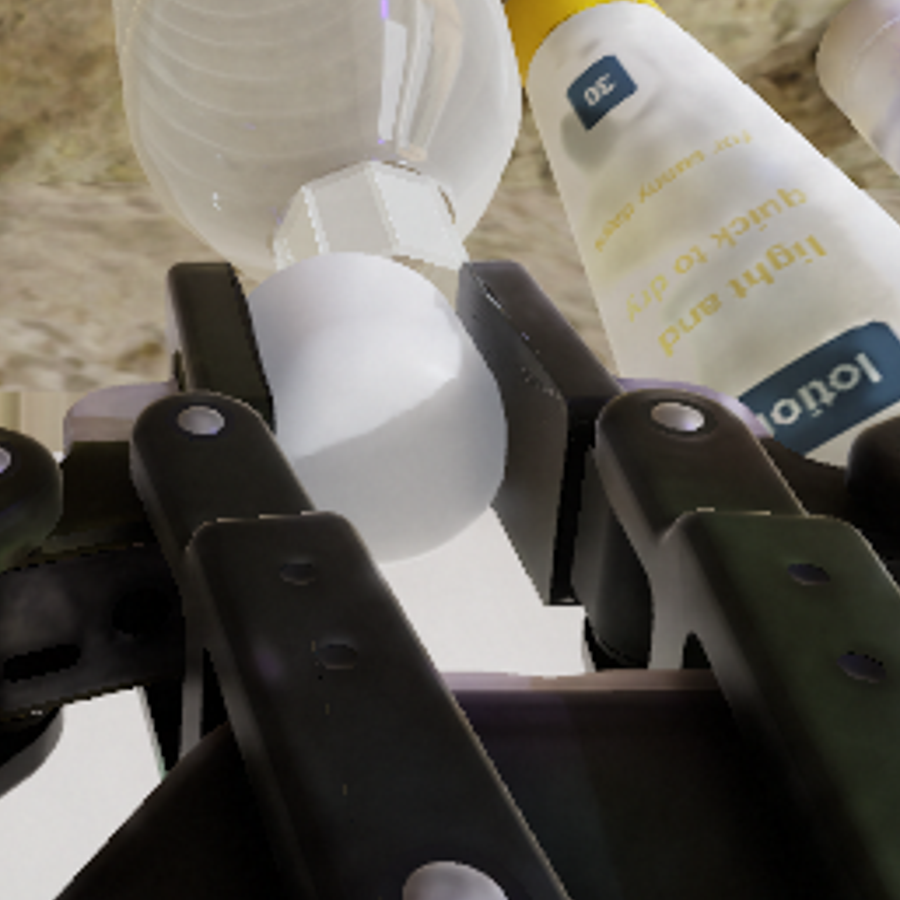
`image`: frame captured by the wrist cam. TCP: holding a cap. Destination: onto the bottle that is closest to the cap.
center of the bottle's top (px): [394, 324]
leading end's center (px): [341, 367]
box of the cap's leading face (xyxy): [217, 251, 466, 478]
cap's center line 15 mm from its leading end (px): [367, 427]
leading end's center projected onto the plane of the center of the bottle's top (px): [332, 336]
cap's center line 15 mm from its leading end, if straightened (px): [366, 459]

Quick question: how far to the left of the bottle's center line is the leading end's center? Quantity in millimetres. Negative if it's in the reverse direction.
7.2

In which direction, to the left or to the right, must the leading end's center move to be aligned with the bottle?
right

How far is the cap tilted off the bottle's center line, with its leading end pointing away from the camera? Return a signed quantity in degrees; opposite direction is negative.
15.0

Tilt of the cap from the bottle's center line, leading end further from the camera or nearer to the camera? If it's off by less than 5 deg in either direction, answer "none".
further

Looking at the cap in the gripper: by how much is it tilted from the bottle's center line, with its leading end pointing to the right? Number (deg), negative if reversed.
-4.4

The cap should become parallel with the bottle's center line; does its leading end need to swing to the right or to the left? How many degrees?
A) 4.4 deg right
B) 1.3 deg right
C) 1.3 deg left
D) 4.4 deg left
A
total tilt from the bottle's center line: 15.6 deg
